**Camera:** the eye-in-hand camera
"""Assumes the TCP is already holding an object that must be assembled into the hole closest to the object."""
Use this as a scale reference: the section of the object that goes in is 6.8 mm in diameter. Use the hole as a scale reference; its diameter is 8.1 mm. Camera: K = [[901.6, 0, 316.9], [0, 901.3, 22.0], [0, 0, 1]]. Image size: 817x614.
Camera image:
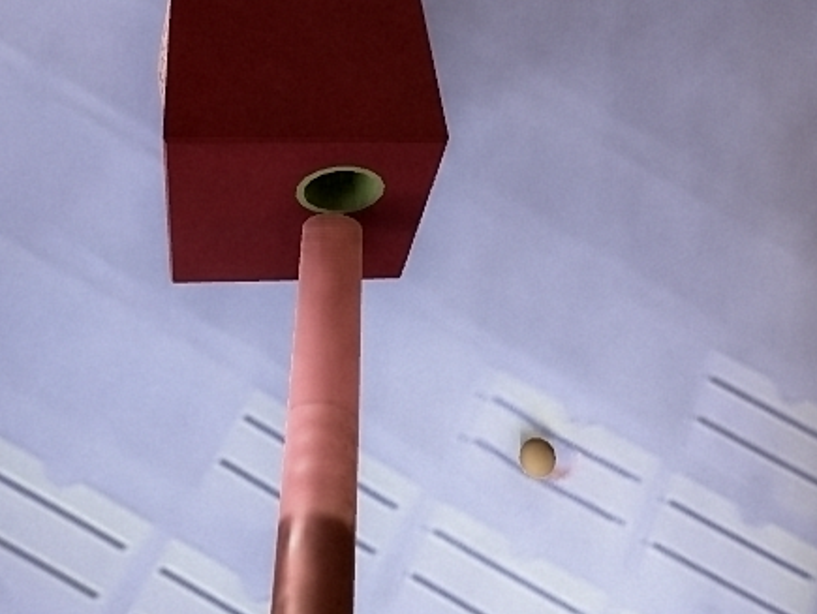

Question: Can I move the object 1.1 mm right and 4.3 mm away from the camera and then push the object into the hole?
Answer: No. That move goes the wrong way. Tilt the object's back end 7.2 deg right and 3.4 deg away from the camera, pivoting on its leading end. Shift the object 1.1 mm right and 4.3 mm towards the camera. Then slide it straight in.

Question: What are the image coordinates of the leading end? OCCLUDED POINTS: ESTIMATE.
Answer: (332, 221)

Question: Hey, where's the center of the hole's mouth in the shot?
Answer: (340, 191)

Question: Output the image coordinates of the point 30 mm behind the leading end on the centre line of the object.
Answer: (316, 509)

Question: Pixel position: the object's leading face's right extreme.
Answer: (362, 222)

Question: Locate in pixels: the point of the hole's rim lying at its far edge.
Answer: (341, 210)

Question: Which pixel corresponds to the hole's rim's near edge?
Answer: (338, 170)

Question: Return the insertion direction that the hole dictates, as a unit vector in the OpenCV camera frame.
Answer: [-0.07, -0.74, 0.67]

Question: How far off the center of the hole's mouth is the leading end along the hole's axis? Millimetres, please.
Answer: 1.3 mm

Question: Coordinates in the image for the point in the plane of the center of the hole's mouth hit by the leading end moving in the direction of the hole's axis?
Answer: (332, 211)
